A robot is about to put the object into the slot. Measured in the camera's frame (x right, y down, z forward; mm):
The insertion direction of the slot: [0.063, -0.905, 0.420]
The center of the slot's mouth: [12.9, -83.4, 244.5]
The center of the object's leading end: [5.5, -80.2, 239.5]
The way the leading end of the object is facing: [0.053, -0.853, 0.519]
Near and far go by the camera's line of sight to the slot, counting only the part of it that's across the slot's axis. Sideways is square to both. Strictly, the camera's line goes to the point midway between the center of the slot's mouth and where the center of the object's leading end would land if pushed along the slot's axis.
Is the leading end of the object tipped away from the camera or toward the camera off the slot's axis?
Away
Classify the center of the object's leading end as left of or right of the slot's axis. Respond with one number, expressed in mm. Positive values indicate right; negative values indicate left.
-7
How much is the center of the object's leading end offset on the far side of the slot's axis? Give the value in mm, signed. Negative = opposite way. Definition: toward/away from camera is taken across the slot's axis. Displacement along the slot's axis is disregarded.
-3
